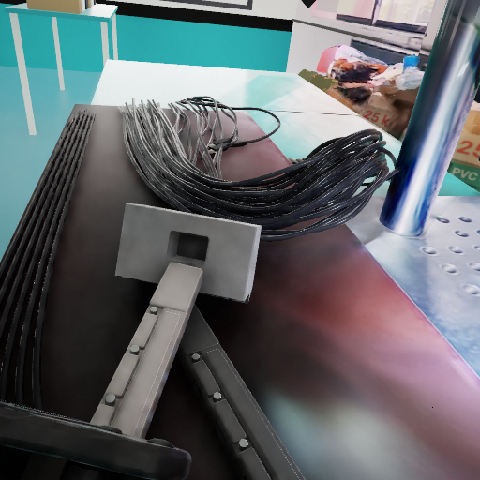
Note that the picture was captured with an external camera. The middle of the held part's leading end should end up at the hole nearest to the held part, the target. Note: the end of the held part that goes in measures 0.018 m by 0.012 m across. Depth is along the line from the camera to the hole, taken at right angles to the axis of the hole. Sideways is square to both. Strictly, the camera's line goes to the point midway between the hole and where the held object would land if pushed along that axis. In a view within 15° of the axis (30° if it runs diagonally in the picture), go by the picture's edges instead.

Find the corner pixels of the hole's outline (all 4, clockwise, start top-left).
[170, 229], [209, 237], [204, 266], [165, 258]
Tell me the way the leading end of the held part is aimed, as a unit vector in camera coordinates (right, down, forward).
[0.15, -0.53, 0.83]
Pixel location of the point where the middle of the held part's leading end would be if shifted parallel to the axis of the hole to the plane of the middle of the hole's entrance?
[187, 272]
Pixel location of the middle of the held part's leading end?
[186, 273]
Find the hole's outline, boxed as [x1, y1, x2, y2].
[165, 229, 209, 266]
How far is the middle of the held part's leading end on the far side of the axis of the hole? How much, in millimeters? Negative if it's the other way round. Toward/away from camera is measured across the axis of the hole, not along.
5
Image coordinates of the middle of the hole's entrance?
[187, 247]
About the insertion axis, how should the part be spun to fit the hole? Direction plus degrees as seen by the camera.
CCW 5°
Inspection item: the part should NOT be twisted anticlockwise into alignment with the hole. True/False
False
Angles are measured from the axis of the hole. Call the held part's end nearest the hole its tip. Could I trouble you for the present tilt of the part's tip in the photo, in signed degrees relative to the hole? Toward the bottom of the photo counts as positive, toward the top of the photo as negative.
-26°
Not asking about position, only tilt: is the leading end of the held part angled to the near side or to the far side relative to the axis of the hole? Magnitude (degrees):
13° to the near side
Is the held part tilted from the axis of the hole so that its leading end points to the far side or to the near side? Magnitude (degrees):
13° to the near side
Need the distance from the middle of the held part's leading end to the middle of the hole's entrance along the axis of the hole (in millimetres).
3
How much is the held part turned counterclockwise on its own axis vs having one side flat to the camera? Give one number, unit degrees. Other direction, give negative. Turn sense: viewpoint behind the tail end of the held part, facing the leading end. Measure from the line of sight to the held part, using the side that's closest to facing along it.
12
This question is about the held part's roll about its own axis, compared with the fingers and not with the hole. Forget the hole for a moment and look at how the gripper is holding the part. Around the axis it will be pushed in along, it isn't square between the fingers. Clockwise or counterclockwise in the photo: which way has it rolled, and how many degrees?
clockwise, 12 degrees
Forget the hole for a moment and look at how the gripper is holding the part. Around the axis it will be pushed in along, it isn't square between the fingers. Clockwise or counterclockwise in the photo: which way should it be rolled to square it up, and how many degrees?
counterclockwise, 12 degrees
